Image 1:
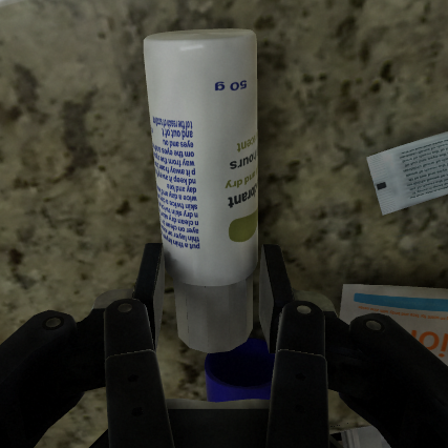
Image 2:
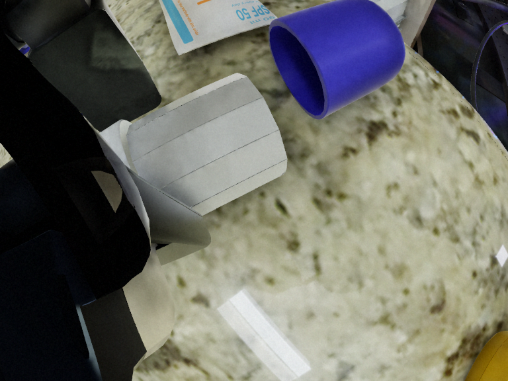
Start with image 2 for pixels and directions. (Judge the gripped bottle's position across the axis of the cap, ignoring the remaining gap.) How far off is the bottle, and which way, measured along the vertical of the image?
9.9 mm toward the bottom
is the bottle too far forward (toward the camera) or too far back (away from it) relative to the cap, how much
too far forward, 9.1 mm
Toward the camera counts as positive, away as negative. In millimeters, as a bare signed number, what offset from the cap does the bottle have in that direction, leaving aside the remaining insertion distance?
9.1
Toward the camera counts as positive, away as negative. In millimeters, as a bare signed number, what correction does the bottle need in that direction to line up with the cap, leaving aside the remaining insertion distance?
-9.1
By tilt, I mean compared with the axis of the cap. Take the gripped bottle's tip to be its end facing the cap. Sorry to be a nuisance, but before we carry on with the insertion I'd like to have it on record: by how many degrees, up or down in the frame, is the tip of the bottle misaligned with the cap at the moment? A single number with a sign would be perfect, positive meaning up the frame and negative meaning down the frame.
-4°
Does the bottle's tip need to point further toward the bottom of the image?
No
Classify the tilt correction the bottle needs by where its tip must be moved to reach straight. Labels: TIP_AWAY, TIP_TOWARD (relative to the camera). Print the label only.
TIP_TOWARD
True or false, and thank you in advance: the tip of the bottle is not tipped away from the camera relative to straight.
False
